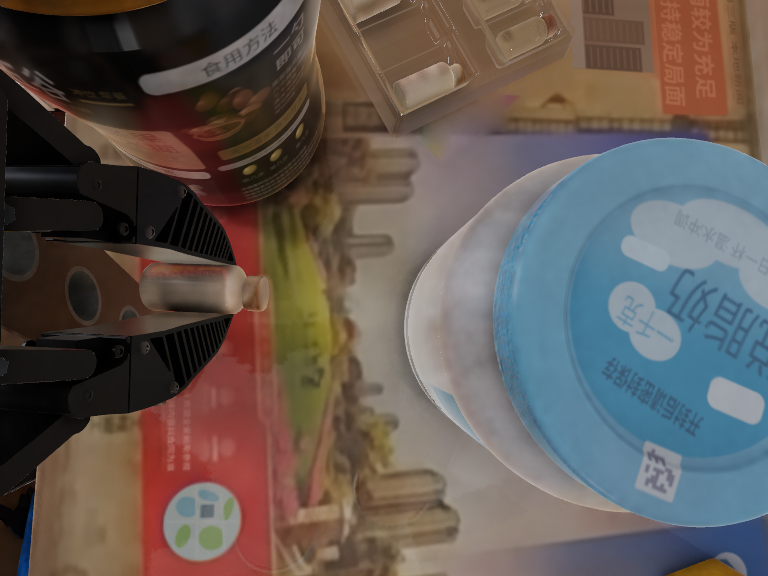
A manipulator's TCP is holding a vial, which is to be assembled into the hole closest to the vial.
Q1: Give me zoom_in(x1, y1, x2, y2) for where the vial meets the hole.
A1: zoom_in(0, 150, 300, 450)
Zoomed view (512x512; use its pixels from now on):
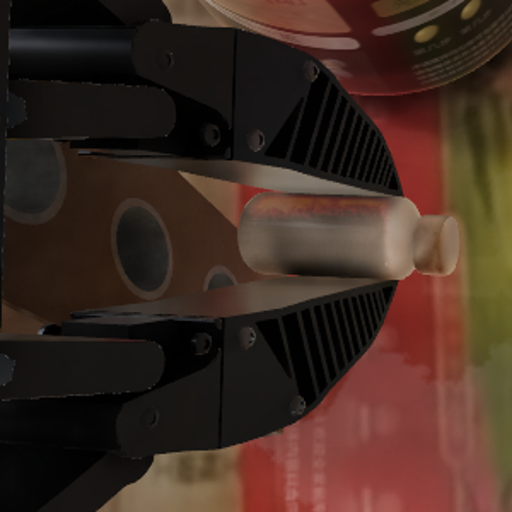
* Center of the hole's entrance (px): (144, 248)
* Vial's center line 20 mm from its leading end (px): (337, 236)
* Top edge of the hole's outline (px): (135, 205)
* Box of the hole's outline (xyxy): [116, 206, 168, 291]
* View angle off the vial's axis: 57.5°
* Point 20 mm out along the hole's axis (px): (228, 237)
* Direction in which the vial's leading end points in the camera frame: [-1.00, -0.04, 0.07]
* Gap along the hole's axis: 29.4 mm
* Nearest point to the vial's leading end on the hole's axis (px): (266, 231)
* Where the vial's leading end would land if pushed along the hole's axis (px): (134, 249)
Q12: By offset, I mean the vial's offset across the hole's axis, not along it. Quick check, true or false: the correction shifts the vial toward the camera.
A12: False
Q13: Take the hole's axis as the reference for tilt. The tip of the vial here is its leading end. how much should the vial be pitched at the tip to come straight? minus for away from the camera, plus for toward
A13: +11.8°
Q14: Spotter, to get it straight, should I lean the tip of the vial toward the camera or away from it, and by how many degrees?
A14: Toward the camera, 11.8°
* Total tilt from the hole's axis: 15.4°
